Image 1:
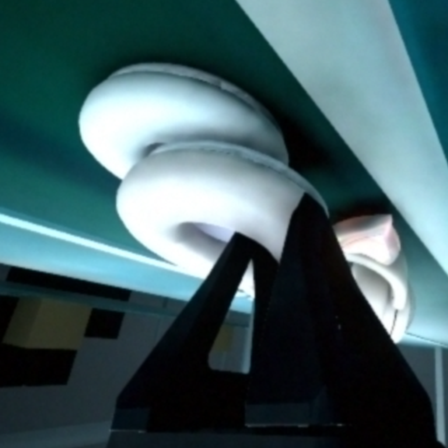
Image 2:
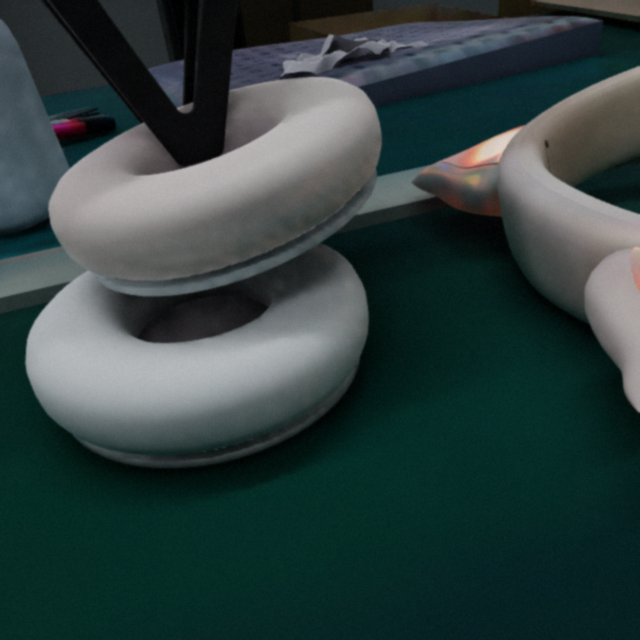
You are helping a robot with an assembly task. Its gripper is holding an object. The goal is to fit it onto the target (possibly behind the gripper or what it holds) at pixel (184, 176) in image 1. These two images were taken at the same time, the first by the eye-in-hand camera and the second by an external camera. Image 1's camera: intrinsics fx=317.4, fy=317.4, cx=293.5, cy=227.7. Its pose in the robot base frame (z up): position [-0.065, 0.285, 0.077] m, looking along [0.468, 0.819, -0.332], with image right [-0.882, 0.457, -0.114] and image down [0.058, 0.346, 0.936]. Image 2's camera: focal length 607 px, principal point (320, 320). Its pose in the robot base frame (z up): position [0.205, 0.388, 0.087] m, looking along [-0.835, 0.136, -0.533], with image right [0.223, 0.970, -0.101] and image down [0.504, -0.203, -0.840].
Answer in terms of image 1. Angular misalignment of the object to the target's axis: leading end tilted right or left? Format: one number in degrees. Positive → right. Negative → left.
7

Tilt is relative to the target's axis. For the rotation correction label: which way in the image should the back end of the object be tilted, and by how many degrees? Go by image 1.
Right, 7°

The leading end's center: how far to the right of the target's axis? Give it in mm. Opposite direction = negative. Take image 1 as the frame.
27

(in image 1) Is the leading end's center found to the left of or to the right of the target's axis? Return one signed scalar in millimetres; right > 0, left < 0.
27

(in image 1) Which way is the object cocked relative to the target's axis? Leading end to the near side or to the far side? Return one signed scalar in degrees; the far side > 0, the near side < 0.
7

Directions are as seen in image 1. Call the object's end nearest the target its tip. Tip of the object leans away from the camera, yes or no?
Yes
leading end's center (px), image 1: (237, 206)
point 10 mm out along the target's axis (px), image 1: (180, 194)
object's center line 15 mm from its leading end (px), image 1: (228, 233)
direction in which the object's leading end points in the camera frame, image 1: [0.20, -0.86, 0.47]
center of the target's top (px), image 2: (192, 289)
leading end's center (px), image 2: (234, 212)
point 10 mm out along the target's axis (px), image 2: (184, 256)
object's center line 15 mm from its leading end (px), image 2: (216, 166)
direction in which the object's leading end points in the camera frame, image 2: [0.27, 0.79, 0.55]
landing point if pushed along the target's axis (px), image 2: (240, 245)
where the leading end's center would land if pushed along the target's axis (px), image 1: (241, 185)

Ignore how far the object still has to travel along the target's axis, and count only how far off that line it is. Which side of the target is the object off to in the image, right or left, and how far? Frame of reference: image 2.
Right, 16 mm

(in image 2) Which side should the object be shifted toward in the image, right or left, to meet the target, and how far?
Left, 16 mm

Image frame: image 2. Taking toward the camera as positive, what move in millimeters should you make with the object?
22 mm

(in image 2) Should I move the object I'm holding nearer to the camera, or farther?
I should move it nearer.
